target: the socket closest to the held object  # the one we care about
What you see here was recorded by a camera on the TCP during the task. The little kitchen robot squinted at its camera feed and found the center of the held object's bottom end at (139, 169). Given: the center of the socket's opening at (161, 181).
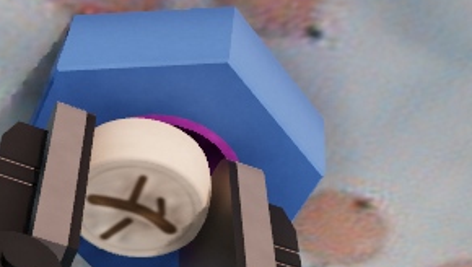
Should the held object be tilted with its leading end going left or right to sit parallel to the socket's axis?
Right
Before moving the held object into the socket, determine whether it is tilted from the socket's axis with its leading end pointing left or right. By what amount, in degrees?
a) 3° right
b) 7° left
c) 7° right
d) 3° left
d
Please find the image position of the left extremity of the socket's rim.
(90, 168)
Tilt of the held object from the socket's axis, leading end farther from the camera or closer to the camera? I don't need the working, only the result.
Closer
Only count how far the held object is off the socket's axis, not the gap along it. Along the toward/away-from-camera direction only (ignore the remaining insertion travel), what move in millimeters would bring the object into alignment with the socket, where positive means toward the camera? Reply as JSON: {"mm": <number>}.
{"mm": -5}
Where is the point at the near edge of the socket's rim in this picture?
(172, 124)
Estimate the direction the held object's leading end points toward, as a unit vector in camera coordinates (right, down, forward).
[0.06, -0.65, 0.75]
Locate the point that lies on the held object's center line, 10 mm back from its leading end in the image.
(135, 209)
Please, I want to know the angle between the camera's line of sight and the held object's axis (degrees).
43°
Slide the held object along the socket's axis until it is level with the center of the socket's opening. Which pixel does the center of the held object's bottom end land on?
(142, 158)
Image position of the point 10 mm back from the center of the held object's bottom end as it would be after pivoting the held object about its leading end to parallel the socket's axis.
(132, 206)
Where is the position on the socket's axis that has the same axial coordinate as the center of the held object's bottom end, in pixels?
(159, 193)
